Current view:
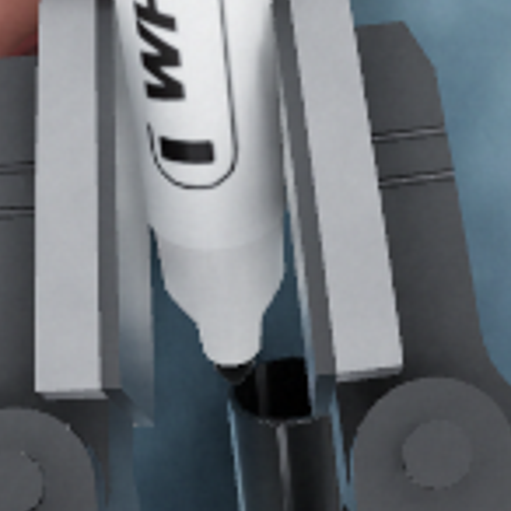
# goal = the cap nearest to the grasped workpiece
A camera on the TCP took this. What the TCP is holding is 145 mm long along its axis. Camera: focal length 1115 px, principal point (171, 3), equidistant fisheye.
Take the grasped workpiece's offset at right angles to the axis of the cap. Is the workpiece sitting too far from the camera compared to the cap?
No
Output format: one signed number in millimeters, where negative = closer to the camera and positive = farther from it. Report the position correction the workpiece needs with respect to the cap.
2
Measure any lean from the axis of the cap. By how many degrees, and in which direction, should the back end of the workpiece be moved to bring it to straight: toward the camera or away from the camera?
14°, away from the camera
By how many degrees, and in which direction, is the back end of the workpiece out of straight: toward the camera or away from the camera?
14°, toward the camera
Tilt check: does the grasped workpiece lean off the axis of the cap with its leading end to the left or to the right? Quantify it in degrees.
1 degree left
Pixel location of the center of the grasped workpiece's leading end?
(235, 380)
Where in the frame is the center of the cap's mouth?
(289, 387)
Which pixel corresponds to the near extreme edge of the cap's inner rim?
(293, 418)
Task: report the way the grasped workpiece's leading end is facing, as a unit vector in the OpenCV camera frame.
[0.11, 0.88, 0.46]
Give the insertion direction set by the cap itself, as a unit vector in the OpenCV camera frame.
[0.12, 0.97, 0.23]
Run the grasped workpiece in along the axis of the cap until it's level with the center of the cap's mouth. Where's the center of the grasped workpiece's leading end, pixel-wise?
(238, 401)
